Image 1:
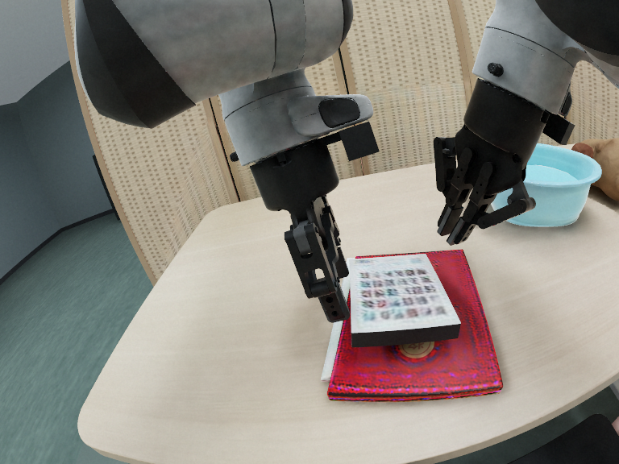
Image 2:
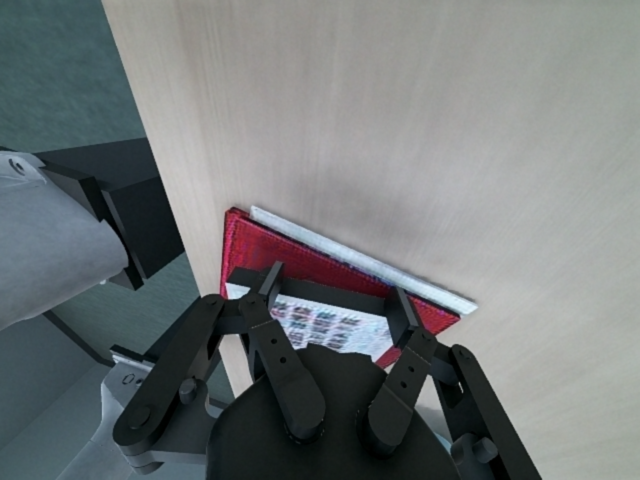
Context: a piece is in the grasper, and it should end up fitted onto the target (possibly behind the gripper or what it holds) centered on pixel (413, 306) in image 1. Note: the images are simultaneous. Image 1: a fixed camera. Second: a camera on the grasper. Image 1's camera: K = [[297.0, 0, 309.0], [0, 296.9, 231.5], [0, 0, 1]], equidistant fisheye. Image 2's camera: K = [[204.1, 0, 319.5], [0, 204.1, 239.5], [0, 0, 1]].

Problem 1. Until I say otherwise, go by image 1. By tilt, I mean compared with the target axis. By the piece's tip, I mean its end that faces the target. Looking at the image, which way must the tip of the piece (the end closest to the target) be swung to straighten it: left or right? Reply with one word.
right
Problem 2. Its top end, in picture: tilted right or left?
right
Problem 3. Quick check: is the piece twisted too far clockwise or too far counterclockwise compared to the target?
counterclockwise
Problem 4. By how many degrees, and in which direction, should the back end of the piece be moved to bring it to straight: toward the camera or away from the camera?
9°, toward the camera
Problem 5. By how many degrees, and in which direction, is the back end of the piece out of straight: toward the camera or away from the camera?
9°, away from the camera
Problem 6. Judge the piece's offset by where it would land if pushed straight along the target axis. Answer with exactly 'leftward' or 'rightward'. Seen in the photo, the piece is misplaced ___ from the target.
leftward
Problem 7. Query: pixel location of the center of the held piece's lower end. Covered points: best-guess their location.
[396, 299]
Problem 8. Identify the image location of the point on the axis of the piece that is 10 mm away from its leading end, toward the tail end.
[397, 291]
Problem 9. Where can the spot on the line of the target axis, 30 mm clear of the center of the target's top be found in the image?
[413, 285]
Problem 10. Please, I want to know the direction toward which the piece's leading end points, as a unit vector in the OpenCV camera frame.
[0.11, 0.94, 0.33]
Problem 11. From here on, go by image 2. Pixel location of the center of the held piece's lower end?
[313, 314]
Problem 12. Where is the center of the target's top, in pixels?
[314, 312]
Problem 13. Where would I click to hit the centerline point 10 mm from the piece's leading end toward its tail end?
[312, 324]
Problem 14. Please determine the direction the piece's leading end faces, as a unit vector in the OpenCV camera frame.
[0.13, -0.65, 0.75]
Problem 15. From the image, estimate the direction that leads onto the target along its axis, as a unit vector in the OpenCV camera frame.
[0.25, -0.54, 0.81]
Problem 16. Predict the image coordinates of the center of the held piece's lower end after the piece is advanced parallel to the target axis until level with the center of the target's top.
[317, 302]
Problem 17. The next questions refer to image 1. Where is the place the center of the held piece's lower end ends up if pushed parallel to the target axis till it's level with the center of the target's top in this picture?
[397, 309]
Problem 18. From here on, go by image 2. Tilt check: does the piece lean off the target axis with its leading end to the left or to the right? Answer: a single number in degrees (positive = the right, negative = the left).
-8
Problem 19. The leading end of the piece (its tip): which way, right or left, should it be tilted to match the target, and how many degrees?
Right, 8°
